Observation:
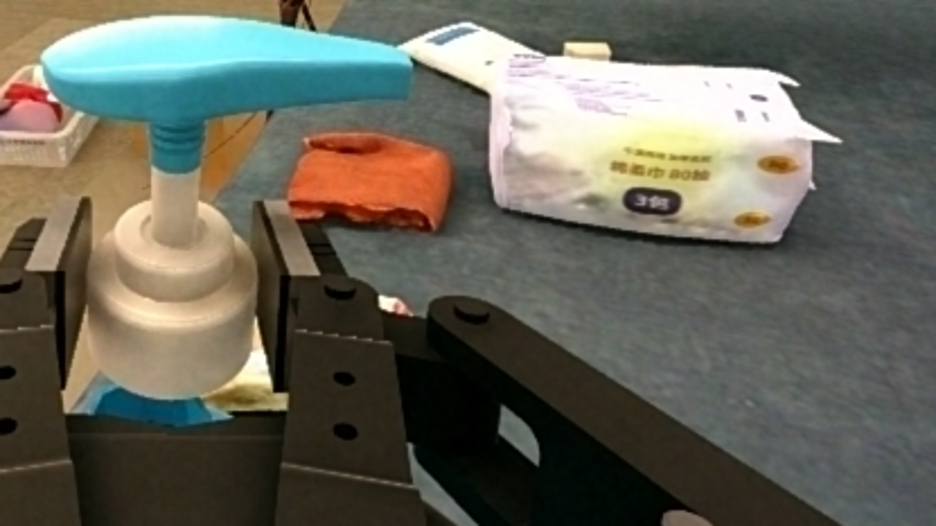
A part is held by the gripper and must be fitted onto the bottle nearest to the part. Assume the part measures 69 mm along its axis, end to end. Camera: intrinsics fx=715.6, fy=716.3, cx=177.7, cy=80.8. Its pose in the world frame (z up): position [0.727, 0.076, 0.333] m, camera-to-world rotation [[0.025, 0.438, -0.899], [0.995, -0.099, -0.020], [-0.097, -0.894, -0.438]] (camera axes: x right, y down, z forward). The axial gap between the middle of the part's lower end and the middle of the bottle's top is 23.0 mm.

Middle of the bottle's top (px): (144, 424)
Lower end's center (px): (170, 331)
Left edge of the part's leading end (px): (87, 338)
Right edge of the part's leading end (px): (251, 323)
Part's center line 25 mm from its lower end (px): (173, 237)
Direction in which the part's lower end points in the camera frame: [-0.03, 0.90, 0.43]
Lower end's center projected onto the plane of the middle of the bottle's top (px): (180, 405)
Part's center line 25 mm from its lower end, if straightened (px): (157, 238)

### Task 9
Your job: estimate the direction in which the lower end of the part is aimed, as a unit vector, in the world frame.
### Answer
[0.00, -0.13, -0.99]

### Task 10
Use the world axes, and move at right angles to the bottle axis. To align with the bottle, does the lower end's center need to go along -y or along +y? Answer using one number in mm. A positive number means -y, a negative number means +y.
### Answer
8.2

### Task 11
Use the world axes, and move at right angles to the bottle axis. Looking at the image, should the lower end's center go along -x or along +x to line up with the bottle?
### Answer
+x

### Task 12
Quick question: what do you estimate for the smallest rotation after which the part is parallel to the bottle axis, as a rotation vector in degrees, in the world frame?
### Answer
[7, 0, 0]

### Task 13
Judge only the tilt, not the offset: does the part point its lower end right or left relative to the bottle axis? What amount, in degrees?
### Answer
7° left

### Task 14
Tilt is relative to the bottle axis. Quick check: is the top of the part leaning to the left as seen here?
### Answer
No.

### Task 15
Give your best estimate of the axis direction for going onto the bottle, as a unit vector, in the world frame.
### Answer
[0.00, 0.00, -1.00]

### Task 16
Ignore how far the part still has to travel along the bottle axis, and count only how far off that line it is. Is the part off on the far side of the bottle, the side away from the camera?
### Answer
Yes
